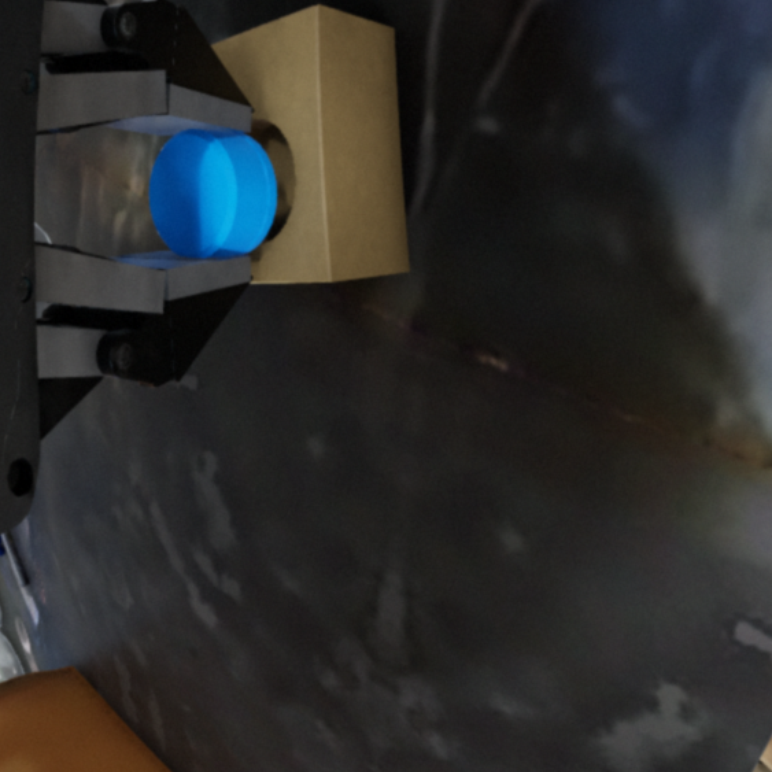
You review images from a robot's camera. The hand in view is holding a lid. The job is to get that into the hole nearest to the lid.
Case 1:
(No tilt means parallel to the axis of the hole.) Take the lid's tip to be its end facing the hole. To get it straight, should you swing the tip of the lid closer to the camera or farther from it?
closer
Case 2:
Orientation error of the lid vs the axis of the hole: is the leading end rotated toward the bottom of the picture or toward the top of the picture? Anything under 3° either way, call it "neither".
neither
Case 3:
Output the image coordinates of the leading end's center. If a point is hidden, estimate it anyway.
(231, 193)
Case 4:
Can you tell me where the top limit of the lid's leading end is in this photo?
(232, 131)
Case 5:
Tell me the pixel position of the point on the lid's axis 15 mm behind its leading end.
(187, 194)
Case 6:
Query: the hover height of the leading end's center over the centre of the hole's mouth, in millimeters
6.9 mm
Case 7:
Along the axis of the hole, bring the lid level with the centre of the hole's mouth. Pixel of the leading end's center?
(252, 194)
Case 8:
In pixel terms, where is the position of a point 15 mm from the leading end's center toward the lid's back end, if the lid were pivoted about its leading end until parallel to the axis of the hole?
(181, 193)
